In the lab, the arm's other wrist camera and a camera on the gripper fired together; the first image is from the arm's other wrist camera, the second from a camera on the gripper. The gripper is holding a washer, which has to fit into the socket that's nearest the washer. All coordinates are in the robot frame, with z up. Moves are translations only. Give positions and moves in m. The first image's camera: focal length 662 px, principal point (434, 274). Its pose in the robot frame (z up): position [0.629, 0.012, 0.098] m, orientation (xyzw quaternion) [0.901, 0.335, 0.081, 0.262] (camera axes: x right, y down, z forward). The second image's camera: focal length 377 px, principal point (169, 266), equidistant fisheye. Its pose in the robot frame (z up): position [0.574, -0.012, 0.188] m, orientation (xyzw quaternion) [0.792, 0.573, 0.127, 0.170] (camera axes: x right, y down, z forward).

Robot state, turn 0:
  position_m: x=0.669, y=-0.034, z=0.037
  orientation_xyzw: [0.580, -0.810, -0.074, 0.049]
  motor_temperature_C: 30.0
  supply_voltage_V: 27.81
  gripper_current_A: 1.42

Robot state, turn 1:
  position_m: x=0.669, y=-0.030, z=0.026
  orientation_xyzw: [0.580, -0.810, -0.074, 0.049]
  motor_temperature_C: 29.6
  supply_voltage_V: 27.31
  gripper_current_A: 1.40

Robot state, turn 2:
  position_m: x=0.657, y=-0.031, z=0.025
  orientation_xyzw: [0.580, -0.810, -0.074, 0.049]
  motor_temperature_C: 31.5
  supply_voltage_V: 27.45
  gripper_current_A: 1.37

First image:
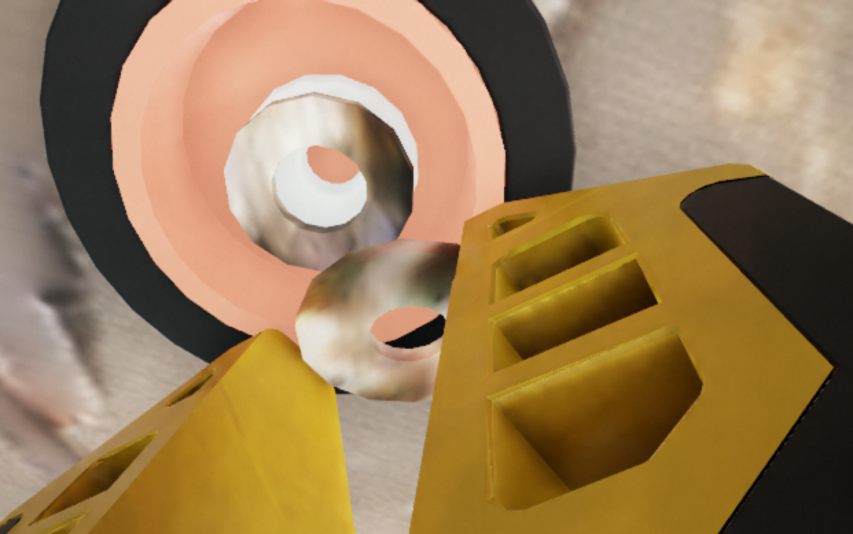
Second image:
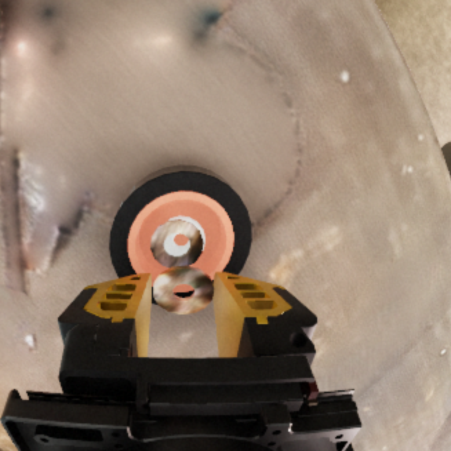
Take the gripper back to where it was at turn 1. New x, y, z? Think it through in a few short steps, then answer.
Now at x=0.657, y=-0.031, z=0.025
Move by x=0.012, y=0.001, z=0.001
x: 0.657 + 0.012 = 0.669
y: -0.031 + 0.001 = -0.030
z: 0.025 + 0.001 = 0.026
Answer: x=0.669, y=-0.030, z=0.026
